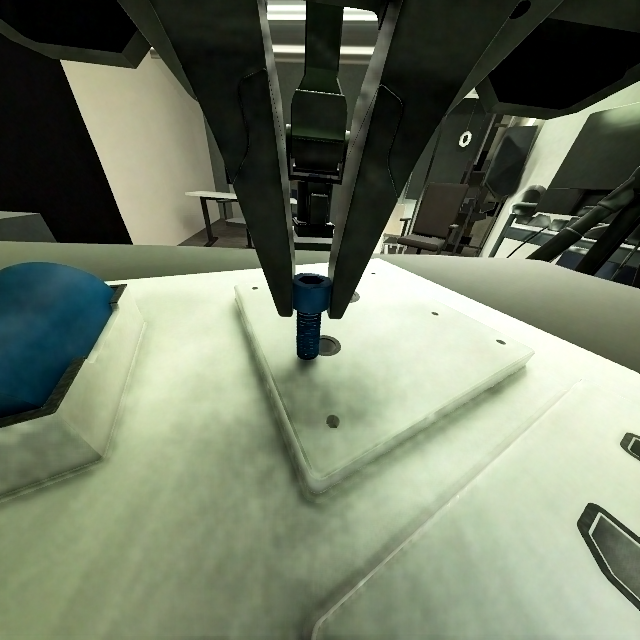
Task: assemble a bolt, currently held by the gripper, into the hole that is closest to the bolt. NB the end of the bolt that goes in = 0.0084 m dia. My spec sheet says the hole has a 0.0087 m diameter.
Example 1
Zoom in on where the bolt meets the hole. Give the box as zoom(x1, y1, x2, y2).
zoom(260, 280, 380, 400)
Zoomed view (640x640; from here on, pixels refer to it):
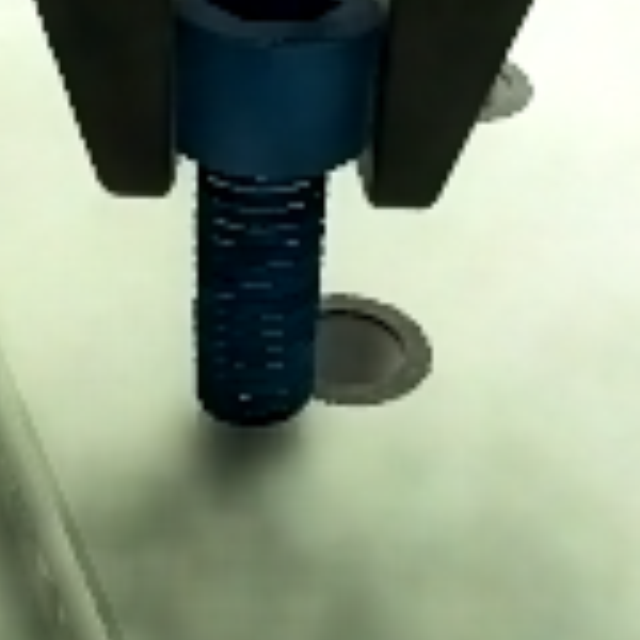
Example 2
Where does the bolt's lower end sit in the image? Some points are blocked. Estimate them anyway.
(253, 391)
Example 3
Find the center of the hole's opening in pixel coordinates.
(346, 345)
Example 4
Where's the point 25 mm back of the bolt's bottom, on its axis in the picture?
(273, 63)
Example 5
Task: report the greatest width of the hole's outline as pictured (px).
117 px
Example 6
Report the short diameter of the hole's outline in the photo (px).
74 px
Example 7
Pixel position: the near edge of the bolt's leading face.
(247, 433)
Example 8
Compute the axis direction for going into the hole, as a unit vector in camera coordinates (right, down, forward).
[-0.08, 0.84, 0.54]
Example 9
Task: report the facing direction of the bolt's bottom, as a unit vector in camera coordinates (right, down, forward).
[-0.08, 0.85, 0.53]
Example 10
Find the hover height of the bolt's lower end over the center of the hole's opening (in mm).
1 mm
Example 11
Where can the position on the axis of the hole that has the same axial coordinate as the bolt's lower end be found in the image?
(347, 339)
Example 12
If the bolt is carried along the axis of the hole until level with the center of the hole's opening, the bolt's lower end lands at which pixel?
(253, 398)
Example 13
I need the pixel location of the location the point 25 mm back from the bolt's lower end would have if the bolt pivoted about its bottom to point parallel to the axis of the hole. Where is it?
(273, 66)
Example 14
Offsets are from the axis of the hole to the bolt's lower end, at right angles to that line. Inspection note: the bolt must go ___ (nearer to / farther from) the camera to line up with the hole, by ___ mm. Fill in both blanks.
Farther from, 7 mm
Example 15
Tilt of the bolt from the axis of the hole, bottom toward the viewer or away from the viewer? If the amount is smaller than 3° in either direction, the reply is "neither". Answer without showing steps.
neither
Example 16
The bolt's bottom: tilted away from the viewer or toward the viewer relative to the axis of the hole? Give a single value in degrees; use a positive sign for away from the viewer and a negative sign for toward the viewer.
-1
